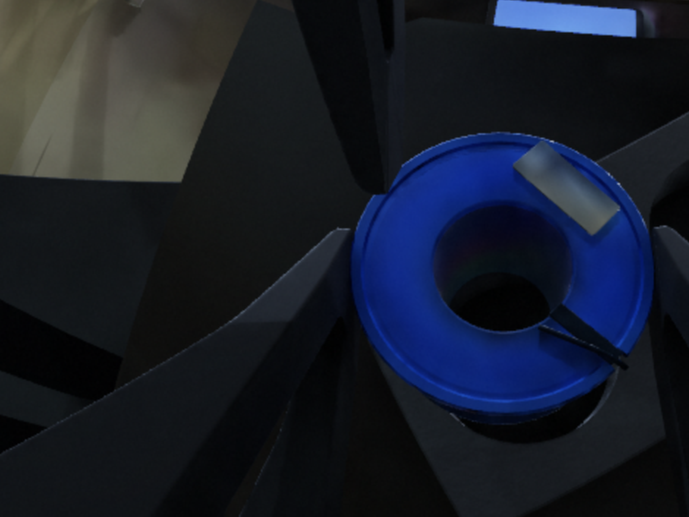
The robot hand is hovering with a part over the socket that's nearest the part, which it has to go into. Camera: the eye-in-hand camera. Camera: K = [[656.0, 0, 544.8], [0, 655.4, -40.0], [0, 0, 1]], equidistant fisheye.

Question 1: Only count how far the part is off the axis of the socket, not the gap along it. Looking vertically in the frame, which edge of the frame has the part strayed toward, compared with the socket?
The top edge
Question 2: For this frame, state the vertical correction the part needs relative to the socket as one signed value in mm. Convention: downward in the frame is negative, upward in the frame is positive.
-1 mm
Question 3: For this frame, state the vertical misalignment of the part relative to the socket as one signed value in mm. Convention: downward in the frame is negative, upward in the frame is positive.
+1 mm
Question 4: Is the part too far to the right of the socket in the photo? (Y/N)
N
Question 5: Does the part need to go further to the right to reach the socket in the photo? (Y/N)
Y
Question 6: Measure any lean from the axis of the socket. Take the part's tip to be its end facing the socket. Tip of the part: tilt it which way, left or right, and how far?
2° to the right
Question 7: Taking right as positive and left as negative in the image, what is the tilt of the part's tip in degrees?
-2°
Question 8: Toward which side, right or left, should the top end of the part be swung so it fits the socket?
left
